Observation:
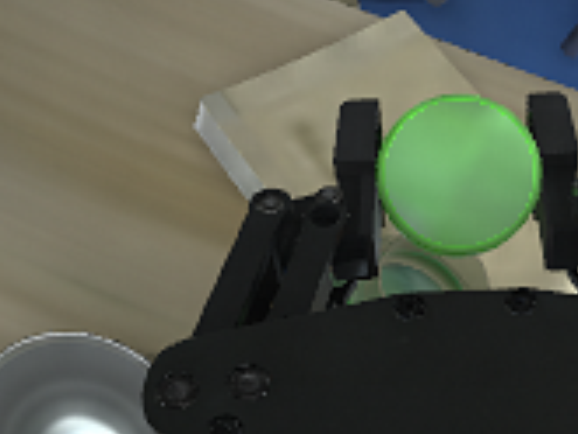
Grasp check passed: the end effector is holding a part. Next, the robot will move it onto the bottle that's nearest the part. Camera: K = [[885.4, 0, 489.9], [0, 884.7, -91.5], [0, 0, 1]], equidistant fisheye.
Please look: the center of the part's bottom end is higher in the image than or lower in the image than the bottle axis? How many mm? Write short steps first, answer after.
Lower end at [457, 182], bottle at [432, 282]
Gap along the axis ≈ 17.4 mm
Pushed straight on, it lands at [429, 218]
Its miss has a component of 62.4 px up in the image
Scale that way ≈ 4.29 px/mm
Offset = 62.4 / 4.29 = 14.5 mm
So: 14.5 mm higher
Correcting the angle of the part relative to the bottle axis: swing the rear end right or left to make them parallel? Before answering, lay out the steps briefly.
Lower end at [457, 182]
10 mm back along its center line: [457, 176]
If it were straight, that would be at [474, 157]
The difference has a component of 15.3 px left
At about 5.17 px/mm, that's 15.3 / 5.17 = 3.0 mm
Its rear end leans asin(3.0 / 10) = 17° that way, so its lower end points right
So: Right
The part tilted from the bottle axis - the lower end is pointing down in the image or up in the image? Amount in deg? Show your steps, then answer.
Lower end at [457, 182]
10 mm back along its center line: [457, 176]
If it were straight, that would be at [474, 157]
The difference has a component of 18.0 px down in the image
At about 4.58 px/mm, that's 18.0 / 4.58 = 3.9 mm
Its rear end leans asin(3.9 / 10) = 23° that way, so its lower end points up in the image
So: 23 deg up
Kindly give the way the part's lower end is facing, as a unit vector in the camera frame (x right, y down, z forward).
[-0.03, 0.41, 0.91]
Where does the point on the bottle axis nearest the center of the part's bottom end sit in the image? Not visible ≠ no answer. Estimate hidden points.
[461, 249]
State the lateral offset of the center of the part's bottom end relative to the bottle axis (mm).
14.6
